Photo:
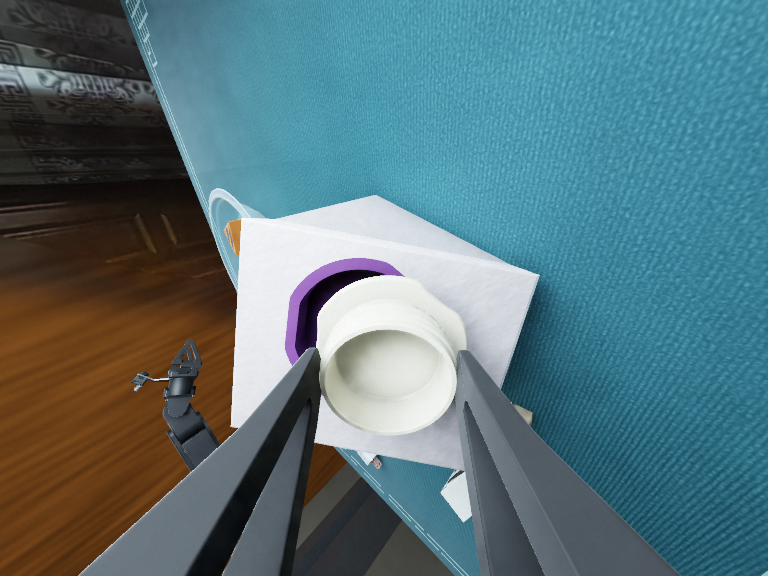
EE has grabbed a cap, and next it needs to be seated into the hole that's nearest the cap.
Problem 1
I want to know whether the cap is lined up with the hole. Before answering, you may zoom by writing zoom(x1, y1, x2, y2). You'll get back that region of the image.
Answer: zoom(290, 130, 600, 440)
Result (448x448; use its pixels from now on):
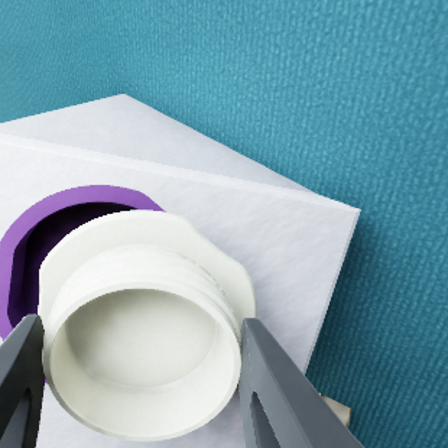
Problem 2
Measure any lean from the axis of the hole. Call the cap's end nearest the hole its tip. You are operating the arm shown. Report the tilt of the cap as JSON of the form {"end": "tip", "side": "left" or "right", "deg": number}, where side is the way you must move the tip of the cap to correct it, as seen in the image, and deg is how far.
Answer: {"end": "tip", "side": "right", "deg": 2}
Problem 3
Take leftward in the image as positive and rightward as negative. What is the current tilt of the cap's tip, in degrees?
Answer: 2°
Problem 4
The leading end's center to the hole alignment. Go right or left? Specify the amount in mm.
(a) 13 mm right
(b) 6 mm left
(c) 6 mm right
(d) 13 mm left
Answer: d
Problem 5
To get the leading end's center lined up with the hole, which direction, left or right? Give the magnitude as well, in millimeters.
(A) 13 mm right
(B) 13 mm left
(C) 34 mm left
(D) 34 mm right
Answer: B
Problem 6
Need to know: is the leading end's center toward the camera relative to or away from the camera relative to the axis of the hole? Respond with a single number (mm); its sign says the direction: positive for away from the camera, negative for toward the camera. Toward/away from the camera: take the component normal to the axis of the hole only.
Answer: -5
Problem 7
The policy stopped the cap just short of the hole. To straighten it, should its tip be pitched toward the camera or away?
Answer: Its tip should be pitched away from the camera.
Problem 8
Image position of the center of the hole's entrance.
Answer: [102, 300]
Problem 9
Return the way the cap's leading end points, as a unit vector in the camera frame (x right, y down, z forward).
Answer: [0.03, -0.35, 0.94]
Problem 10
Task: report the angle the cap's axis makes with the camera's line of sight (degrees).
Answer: 33
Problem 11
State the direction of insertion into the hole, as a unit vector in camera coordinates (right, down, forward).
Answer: [0.04, -0.24, 0.97]
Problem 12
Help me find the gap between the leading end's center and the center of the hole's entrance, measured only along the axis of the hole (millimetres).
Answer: 16
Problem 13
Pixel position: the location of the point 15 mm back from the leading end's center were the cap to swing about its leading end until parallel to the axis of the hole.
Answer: [140, 342]
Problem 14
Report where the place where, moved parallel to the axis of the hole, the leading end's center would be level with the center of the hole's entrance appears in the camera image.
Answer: [143, 291]
